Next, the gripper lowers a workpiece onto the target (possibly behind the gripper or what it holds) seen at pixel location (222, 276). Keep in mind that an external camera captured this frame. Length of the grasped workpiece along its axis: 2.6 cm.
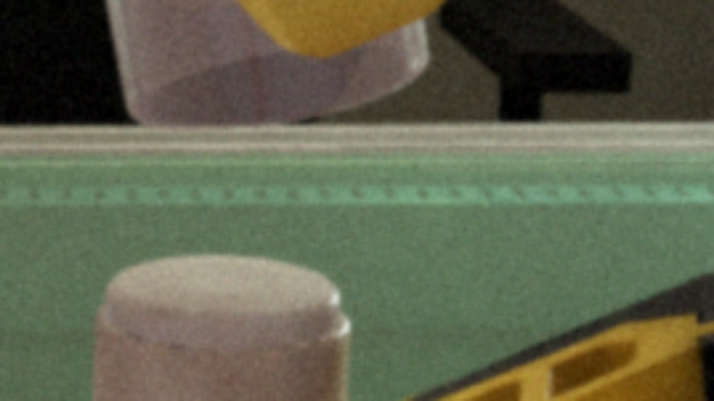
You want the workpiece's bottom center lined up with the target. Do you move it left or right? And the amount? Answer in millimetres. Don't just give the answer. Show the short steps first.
Bottom at [277, 86], target at [222, 276]
Gap along the axis ≈ 18.6 mm
Pushed straight on, it lands at [271, 301]
Its miss has a component of 50.2 px right
Scale that way ≈ 11.59 px/mm
Offset = 50.2 / 11.59 = 4.3 mm
Answer: left, 4.3 mm
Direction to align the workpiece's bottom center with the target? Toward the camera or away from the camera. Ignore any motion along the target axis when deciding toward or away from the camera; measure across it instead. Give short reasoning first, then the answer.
Bottom at [277, 86], target at [222, 276]
Gap along the axis ≈ 18.6 mm
Pushed straight on, it lands at [271, 301]
Its miss has a component of 24.0 px toward the camera
Scale that way ≈ 2.89 px/mm
Offset = 24.0 / 2.89 = 8.3 mm
Answer: away
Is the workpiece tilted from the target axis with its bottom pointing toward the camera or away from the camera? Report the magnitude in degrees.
away, 4 deg
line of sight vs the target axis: 76 deg
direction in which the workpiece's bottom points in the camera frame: [0.19, 0.94, 0.28]
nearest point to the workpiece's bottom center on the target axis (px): [226, 68]
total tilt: 11 deg
